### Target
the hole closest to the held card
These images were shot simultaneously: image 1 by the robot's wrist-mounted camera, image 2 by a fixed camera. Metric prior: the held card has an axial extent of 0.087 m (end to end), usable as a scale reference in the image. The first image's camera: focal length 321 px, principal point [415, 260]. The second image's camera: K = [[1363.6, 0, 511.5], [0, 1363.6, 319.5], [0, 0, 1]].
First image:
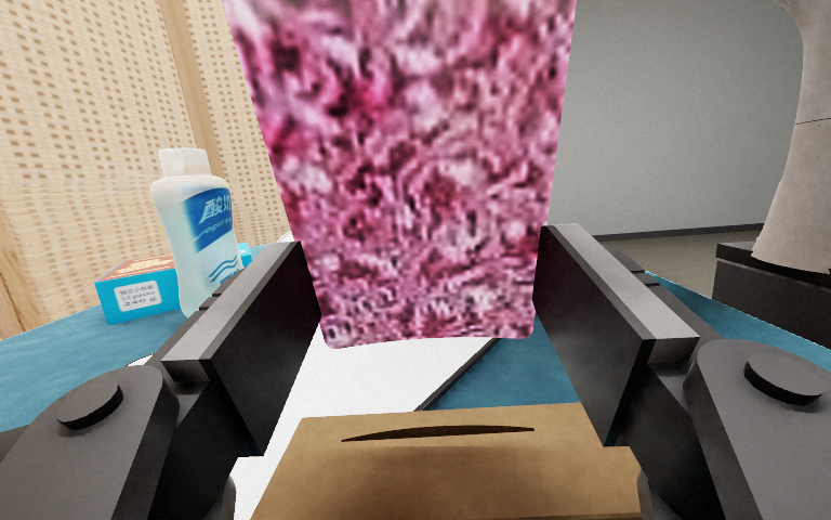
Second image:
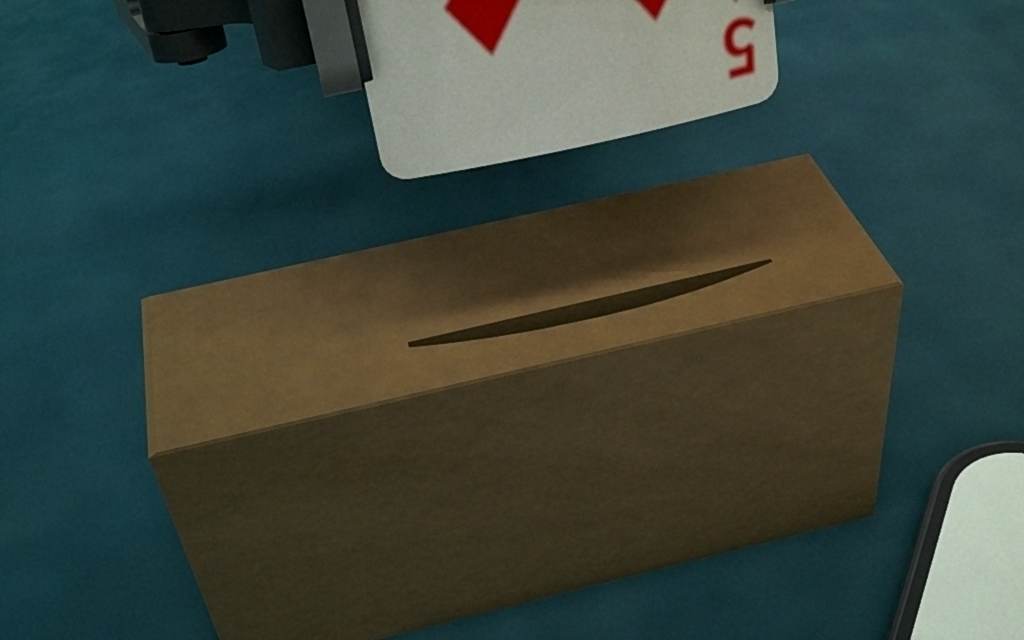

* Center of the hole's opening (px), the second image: [595, 308]
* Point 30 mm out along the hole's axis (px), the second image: [584, 140]
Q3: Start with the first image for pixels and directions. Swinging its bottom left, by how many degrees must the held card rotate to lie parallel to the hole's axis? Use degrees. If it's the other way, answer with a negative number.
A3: 0
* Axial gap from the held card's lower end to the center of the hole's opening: 29.5 mm
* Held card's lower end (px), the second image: [587, 141]
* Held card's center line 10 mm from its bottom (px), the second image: [577, 69]
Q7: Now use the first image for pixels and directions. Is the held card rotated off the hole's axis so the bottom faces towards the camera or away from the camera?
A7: Away
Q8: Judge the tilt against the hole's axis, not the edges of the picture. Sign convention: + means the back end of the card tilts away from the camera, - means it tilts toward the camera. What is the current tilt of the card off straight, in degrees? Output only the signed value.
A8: -16
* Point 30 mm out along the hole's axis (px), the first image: [429, 339]
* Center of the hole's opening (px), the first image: [436, 431]
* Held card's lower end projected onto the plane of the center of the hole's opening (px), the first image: [435, 431]
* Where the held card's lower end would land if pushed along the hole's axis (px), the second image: [598, 306]
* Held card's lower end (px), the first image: [428, 341]
